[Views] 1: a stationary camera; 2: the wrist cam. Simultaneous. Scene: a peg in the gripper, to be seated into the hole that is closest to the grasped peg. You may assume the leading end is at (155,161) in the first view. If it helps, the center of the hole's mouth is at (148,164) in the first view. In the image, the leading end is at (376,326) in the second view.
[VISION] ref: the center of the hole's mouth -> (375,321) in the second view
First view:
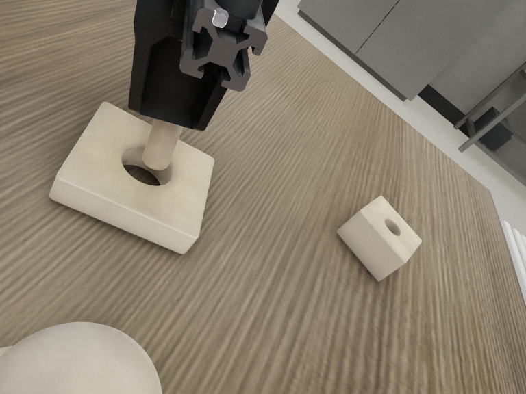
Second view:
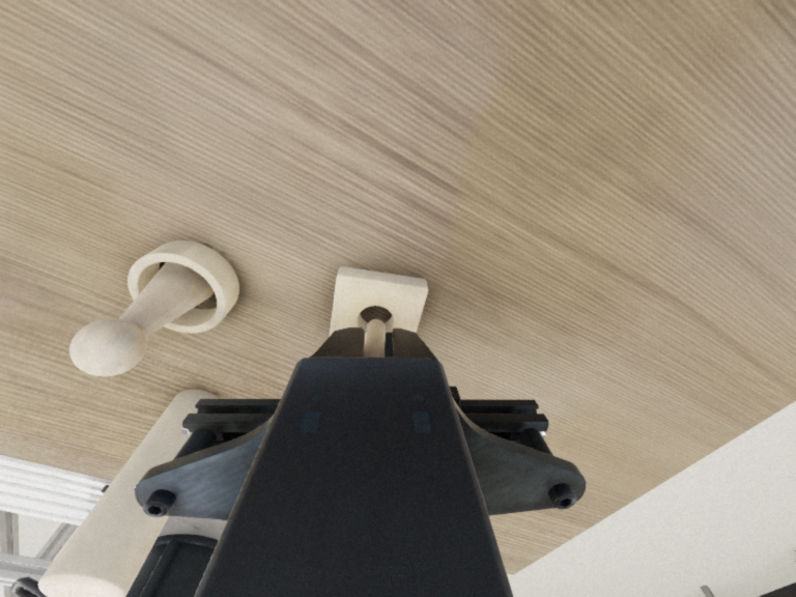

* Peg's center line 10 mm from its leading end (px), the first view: (163,139)
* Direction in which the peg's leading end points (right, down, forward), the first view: [-0.41, 0.66, 0.62]
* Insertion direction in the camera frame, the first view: [-0.54, 0.62, 0.58]
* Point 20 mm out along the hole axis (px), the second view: (374,347)
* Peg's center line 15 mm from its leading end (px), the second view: (375,341)
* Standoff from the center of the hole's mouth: 2.0 mm
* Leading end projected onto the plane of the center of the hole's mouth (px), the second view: (376,324)
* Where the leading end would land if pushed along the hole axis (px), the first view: (153,165)
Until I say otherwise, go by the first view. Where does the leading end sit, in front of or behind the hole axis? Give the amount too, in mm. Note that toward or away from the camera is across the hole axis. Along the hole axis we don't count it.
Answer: 0.7 mm behind
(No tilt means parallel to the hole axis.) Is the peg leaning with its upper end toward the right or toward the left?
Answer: Its upper end is leaning toward the left.
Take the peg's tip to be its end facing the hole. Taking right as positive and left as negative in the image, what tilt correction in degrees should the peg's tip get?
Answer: -8°
